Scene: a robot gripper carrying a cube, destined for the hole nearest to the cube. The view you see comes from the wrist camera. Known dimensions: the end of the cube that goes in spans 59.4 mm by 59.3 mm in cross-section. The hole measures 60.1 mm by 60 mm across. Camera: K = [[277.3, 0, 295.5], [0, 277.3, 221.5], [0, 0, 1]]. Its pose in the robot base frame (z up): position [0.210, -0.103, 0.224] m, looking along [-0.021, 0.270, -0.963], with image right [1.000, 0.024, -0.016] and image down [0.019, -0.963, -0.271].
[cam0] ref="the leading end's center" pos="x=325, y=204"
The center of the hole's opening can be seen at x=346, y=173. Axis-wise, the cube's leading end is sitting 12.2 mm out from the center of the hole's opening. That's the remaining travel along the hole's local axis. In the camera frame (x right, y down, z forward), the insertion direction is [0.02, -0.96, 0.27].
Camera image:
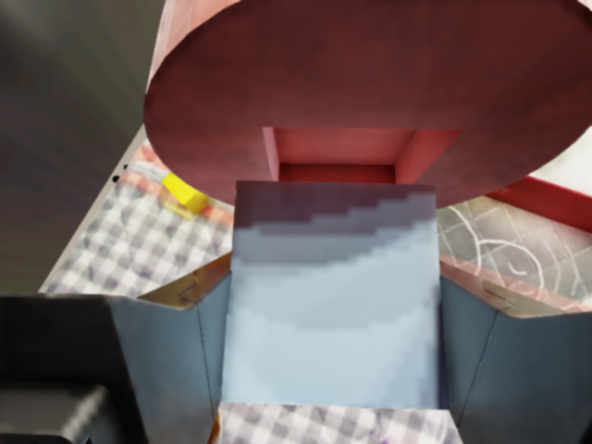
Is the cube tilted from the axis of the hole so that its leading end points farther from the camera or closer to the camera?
closer

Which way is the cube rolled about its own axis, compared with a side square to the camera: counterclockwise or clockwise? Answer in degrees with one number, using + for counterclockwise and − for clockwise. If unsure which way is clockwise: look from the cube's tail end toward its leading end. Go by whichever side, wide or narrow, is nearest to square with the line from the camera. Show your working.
Across its leading end, its midline runs from x=251, y=203 to x=400, y=206
Square to the camera, that would run from x=252, y=204 to x=402, y=205
So it's rolled about 5° clockwise
Answer: -5

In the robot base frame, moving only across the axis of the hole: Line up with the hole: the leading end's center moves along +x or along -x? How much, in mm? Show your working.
Move right ≈ 8.3 mm, along [0.99, 0.00, 0.13]
Move farther from the camera ≈ -2.8 mm, along [0.13, 0.00, -0.99]
x: 8.3 × 0.99 + -2.8 × 0.13 = 7.9 mm
Answer: +x, 7.9 mm

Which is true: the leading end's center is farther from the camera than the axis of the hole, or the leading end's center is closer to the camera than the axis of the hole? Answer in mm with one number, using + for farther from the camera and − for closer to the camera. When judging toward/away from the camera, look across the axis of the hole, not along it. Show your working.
Leading end at x=325, y=204, hole at x=346, y=173
Gap along the axis ≈ 12.2 mm
Pushed straight in, it lands at x=325, y=176
Its miss has a component of 2.9 px farther from the camera
Scale that way ≈ 1.07 px/mm
Offset = 2.9 / 1.07 = 2.7 mm
Answer: 2.7

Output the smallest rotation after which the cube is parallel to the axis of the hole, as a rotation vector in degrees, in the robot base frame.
[-6, 0, 0]

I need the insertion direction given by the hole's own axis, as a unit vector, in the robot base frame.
[0.00, 1.00, 0.00]

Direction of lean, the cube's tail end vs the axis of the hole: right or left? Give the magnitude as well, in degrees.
left, 1 degree

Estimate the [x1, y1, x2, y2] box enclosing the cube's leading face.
[233, 179, 436, 219]

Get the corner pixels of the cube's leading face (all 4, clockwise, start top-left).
x=233, y=179, x=436, y=183, x=379, y=219, x=261, y=217

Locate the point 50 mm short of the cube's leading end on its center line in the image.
x=324, y=337

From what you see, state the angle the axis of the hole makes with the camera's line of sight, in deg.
65 degrees

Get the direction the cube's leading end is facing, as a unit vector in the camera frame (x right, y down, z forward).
[0.03, -0.99, 0.17]

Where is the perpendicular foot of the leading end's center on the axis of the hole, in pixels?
x=347, y=202

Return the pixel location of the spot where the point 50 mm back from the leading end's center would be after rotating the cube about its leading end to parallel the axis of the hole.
x=326, y=339

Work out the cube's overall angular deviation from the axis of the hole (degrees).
6 degrees
